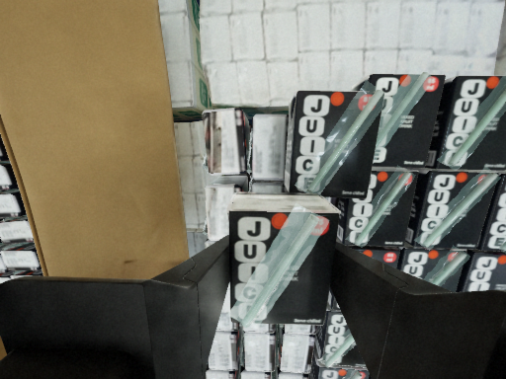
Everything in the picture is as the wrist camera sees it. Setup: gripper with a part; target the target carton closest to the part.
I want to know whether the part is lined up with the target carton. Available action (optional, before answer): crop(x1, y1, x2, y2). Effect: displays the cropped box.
crop(190, 180, 340, 330)
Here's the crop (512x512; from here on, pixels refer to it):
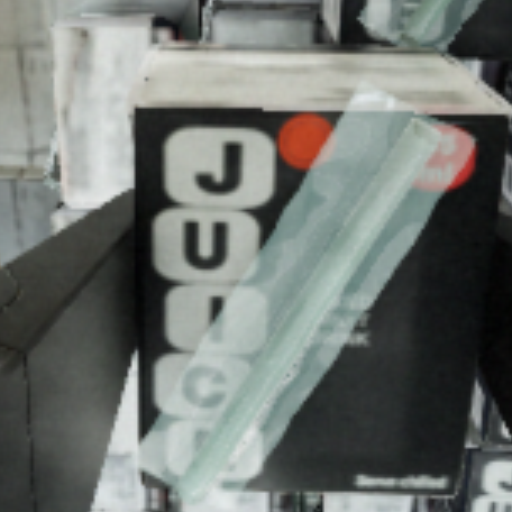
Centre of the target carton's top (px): [270, 113]
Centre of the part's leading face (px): [288, 200]
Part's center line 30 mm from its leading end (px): [308, 308]
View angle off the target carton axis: 20°
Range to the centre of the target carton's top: 15.7 cm
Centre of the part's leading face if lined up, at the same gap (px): [276, 186]
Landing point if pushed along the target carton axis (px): [279, 124]
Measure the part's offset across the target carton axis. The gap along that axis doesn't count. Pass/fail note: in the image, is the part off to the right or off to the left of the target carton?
Off to the right
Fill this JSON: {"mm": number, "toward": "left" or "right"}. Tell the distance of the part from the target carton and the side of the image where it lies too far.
{"mm": 2, "toward": "right"}
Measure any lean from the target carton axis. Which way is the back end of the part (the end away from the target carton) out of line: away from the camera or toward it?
Away from the camera
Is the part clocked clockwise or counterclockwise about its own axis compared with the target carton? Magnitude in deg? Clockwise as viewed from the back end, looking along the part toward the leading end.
Counterclockwise, 1°
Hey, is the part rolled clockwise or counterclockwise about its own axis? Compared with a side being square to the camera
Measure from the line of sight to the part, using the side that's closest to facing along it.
Clockwise
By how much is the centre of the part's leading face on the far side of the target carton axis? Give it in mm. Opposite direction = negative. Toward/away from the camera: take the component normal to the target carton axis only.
3
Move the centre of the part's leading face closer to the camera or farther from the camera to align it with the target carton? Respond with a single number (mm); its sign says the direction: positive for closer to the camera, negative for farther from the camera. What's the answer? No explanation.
3
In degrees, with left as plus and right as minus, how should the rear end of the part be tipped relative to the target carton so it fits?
+2°
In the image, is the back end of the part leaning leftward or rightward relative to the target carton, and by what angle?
Rightward, 2°
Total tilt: 3°
